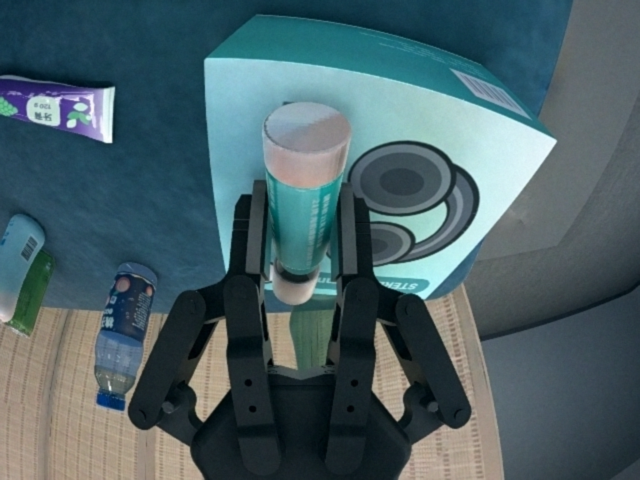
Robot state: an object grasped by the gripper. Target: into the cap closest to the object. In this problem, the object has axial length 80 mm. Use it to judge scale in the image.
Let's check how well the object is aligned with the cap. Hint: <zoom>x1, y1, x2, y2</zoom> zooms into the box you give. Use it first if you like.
<zoom>140, 90, 380, 330</zoom>
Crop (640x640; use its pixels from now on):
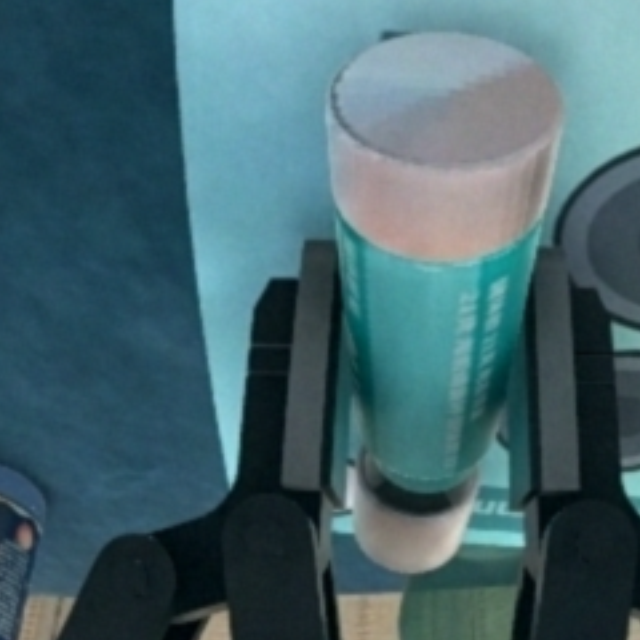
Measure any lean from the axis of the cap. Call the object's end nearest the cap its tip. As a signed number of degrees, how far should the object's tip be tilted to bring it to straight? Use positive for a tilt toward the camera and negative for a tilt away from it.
+8°
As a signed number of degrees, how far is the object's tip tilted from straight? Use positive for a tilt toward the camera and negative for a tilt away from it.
-8°
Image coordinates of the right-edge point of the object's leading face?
(481, 451)
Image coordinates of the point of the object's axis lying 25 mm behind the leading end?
(430, 370)
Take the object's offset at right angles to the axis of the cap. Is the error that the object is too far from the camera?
No
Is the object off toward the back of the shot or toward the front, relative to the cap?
Toward the front
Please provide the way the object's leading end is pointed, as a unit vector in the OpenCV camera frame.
[-0.08, 0.51, 0.86]
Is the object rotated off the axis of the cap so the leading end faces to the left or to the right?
right
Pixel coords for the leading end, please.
(426, 442)
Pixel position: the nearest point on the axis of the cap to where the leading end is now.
(425, 432)
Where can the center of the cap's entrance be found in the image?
(419, 466)
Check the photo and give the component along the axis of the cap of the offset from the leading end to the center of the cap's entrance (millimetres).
12.0
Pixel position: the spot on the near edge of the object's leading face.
(417, 492)
